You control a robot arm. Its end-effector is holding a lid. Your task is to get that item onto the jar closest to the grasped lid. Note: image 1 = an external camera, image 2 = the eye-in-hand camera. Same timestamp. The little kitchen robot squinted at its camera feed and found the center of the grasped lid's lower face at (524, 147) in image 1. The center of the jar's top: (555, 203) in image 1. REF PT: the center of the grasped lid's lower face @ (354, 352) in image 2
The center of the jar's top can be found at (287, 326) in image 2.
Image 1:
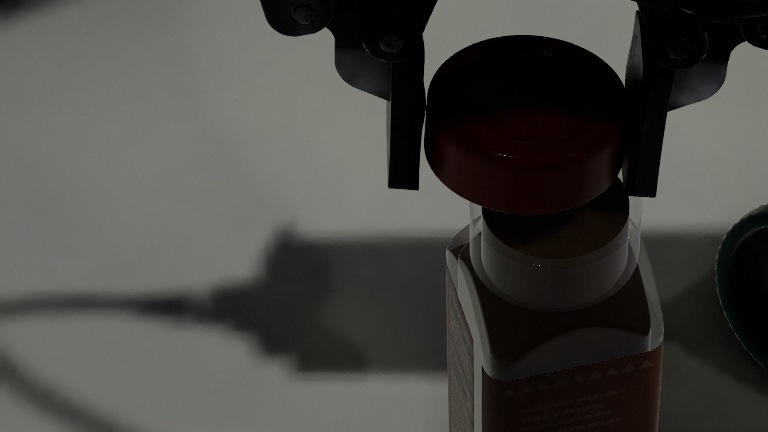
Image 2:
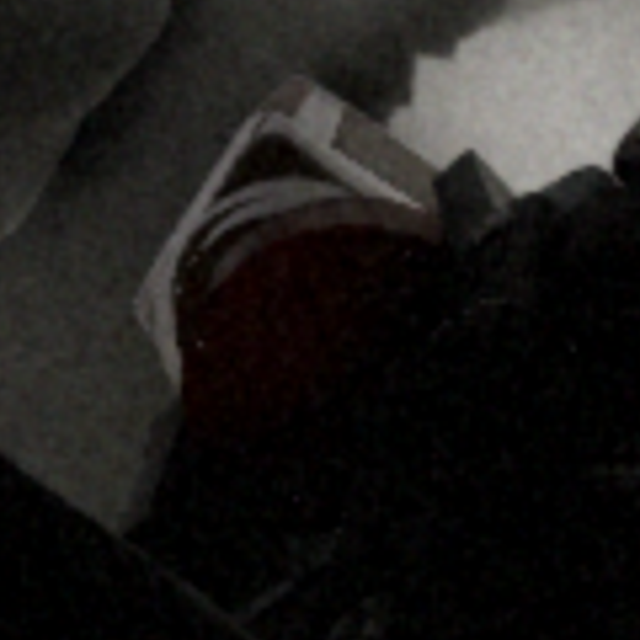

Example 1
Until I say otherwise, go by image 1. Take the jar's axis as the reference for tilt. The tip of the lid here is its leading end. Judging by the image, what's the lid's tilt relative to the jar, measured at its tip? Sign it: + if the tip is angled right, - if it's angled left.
-3°
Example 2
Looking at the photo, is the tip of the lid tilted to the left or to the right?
To the left.
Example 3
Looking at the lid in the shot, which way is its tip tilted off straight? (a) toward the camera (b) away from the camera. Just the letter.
a
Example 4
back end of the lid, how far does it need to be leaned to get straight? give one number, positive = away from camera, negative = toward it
-4°
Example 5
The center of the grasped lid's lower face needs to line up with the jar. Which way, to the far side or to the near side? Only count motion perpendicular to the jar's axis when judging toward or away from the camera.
near side
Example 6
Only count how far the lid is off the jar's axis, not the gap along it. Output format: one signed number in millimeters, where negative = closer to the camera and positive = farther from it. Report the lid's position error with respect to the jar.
6.9
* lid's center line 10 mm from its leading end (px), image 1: (527, 113)
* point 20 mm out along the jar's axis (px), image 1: (556, 140)
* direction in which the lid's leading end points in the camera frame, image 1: [-0.03, 0.73, 0.68]
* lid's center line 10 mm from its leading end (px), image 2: (353, 381)
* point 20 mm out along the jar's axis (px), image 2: (276, 368)
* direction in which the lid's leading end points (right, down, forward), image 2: [-0.05, -0.38, 0.92]
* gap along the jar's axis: 10.7 mm
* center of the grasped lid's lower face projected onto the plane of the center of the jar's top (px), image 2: (356, 331)
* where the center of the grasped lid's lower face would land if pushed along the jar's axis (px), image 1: (524, 180)
